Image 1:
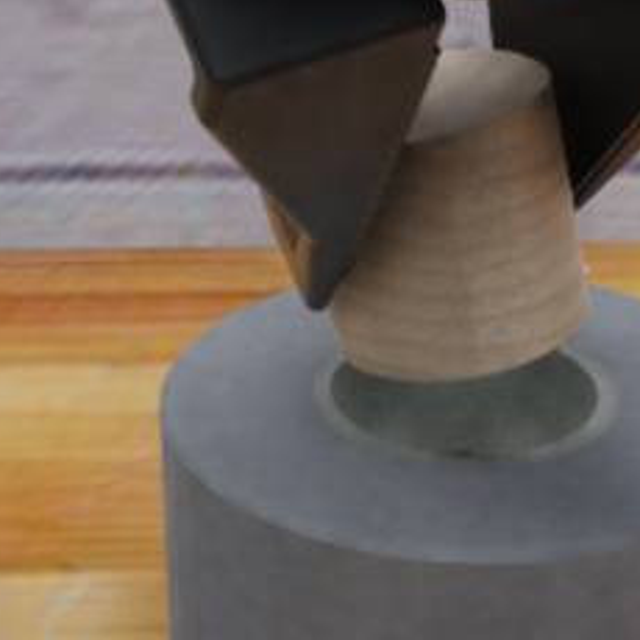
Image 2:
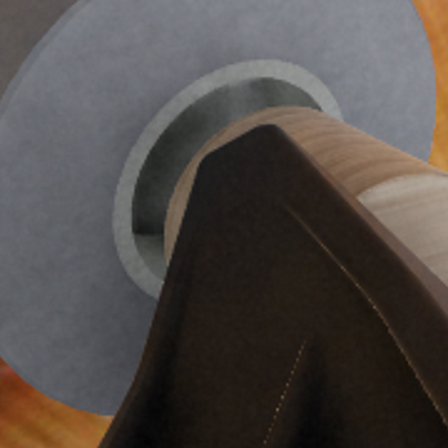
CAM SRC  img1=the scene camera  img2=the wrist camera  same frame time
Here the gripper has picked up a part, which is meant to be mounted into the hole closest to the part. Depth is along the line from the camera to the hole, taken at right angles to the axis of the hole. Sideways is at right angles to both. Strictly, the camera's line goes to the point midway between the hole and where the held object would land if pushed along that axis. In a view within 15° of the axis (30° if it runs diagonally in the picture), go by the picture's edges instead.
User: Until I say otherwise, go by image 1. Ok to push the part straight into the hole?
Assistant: Not yet. Swing the part's rear end 10° to the right, pivoting on its leading end. Then slide it straight in.
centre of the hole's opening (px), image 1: (462, 388)
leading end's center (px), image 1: (461, 319)
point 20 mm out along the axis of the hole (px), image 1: (463, 234)
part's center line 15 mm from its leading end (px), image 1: (439, 204)
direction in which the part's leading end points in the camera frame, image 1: [0.21, 0.95, 0.24]
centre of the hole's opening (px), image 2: (238, 188)
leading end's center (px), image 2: (273, 219)
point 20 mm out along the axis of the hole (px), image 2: (325, 256)
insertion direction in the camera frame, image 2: [-0.61, -0.38, 0.70]
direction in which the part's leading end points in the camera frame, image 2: [-0.53, -0.26, 0.81]
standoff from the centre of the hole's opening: 9 mm
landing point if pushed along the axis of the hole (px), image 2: (236, 189)
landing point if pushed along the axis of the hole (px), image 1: (461, 389)
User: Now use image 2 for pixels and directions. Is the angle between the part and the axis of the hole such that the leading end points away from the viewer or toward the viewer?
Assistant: away
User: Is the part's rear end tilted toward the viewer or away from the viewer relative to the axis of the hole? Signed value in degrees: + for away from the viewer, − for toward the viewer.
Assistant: -10
